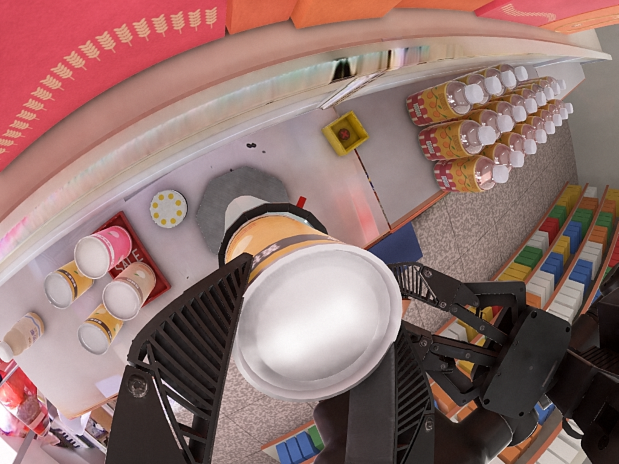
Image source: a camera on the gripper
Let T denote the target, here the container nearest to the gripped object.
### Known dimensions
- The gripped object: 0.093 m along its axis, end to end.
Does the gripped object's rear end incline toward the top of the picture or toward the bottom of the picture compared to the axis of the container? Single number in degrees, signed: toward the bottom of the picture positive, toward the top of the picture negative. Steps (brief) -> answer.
Leading end at (272, 261)
50 mm back along its center line: (292, 289)
If it were straight, that would be at (290, 289)
The difference has a component of 0.3 px toward the bottom of the picture
At about 1.97 px/mm, that's 0.3 / 1.97 = 0.2 mm
Its rear end leans asin(0.2 / 50) = 0° that way
Answer: 0

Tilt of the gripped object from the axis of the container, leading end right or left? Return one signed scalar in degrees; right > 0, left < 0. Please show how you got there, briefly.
Leading end at (272, 261)
50 mm back along its center line: (292, 289)
If it were straight, that would be at (290, 289)
The difference has a component of 1.3 px right
At about 2.09 px/mm, that's 1.3 / 2.09 = 0.6 mm
Its rear end leans asin(0.6 / 50) = 1° that way, so its leading end points left
Answer: -1

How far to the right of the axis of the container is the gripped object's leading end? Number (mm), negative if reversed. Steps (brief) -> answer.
Leading end at (272, 261), container at (278, 262)
Gap along the axis ≈ 3.5 mm
Pushed straight in, it lands at (271, 259)
Its miss has a component of 6.5 px left
Scale that way ≈ 1.51 px/mm
Offset = 6.5 / 1.51 = 4.3 mm
Answer: -4.3
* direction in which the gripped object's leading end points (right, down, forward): [-0.31, -0.16, 0.94]
